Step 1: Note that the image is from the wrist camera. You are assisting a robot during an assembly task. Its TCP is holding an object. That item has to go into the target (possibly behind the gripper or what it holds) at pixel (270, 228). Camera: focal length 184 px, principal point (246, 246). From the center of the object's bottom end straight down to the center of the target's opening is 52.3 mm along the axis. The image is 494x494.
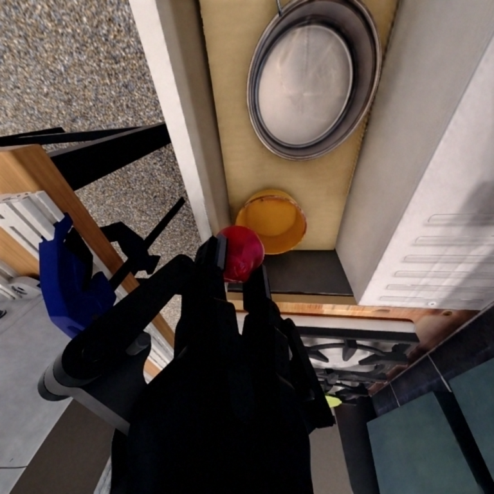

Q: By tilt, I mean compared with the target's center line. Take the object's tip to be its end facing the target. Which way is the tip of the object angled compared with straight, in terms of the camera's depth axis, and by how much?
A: Away from the camera, 5°
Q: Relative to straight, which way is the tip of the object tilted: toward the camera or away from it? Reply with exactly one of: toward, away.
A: away
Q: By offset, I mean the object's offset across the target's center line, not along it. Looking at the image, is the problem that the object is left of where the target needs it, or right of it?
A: It's left of it.
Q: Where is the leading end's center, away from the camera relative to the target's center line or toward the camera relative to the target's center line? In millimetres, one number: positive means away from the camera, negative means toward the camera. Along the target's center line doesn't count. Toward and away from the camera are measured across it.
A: -13.2
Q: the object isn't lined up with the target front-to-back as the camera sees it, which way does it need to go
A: back, away from the camera
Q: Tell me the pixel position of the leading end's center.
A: (238, 245)
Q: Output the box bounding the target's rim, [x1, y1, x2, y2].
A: [237, 197, 305, 253]
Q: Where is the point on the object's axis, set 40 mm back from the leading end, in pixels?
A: (230, 275)
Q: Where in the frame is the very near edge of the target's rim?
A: (275, 197)
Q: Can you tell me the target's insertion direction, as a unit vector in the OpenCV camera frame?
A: [0.11, -0.64, 0.76]
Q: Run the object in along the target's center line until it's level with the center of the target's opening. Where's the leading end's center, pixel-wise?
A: (244, 216)
